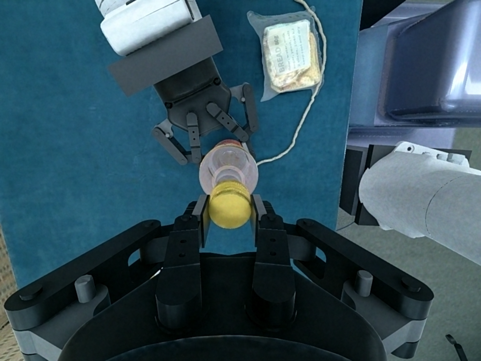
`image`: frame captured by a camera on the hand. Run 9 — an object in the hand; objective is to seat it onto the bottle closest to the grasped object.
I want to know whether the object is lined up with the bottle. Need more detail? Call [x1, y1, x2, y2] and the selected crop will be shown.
[170, 120, 270, 220]
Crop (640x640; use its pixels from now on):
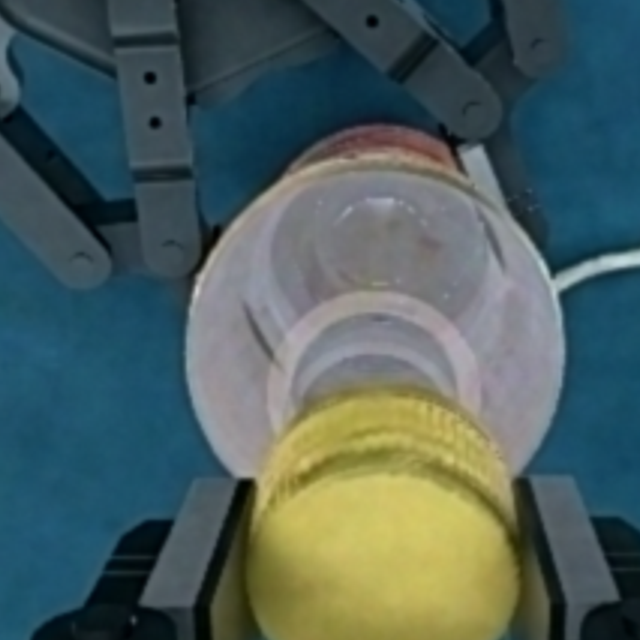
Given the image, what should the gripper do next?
Swing the object's rear end 8° toward the camera, pivoting on its leading end. Move the object 2.1 mm left and 1.8 mm toward the camera. Then slide it straight on.
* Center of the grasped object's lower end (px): (384, 500)
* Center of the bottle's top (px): (373, 430)
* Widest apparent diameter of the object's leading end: 253 px
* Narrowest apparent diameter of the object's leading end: 226 px
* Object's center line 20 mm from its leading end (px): (384, 583)
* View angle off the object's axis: 26°
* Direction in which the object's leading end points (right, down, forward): [-0.04, -0.37, 0.93]
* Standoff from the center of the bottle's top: 24.8 mm
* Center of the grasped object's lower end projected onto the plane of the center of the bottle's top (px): (387, 444)
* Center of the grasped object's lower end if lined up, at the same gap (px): (368, 484)
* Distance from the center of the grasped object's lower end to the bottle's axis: 2.7 mm
